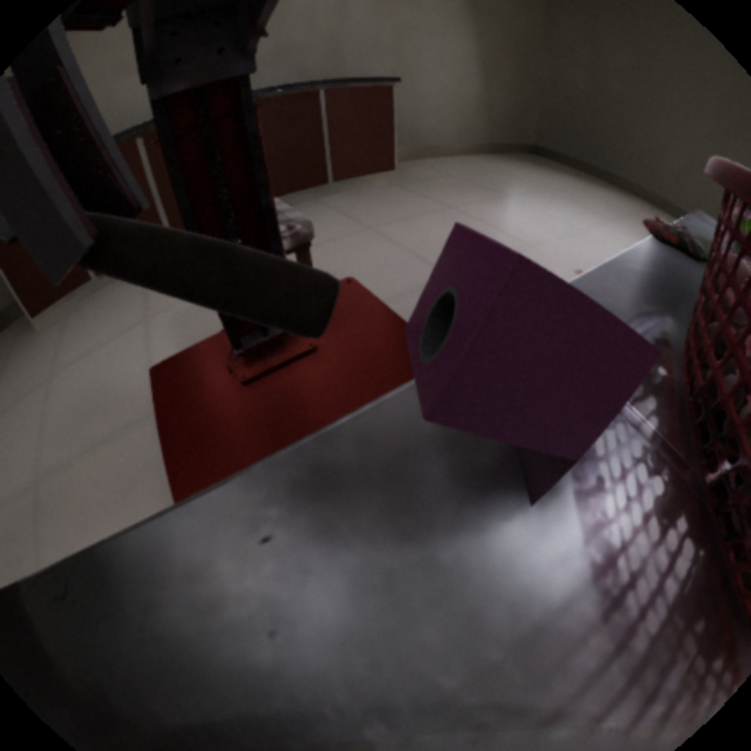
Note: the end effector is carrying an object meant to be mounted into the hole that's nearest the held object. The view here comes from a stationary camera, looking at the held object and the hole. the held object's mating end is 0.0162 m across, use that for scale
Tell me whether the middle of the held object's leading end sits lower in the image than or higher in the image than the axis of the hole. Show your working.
Leading end at (332, 310), hole at (437, 324)
Gap along the axis ≈ 25.0 mm
Pushed straight in, it lands at (429, 344)
Its miss has a component of 21.3 px toward the bottom of the picture
Scale that way ≈ 4.06 px/mm
Offset = 21.3 / 4.06 = 5.2 mm
Final answer: lower
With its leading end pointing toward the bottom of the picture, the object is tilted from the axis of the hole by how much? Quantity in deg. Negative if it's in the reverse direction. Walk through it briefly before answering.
Leading end at (332, 310)
50 mm back along its center line: (143, 254)
If it were straight, that would be at (146, 254)
The difference has a component of 0.1 px toward the bottom of the picture
At about 4.06 px/mm, that's 0.1 / 4.06 = 0.0 mm
Its back end leans asin(0.0 / 50) = 0° that way
Final answer: 0
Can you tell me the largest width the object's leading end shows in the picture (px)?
63 px
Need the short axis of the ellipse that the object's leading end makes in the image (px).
4 px
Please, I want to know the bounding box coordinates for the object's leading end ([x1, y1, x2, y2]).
[322, 280, 342, 340]
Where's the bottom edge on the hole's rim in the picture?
(425, 357)
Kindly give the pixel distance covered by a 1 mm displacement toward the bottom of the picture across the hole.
4.1
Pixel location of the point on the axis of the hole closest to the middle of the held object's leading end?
(339, 288)
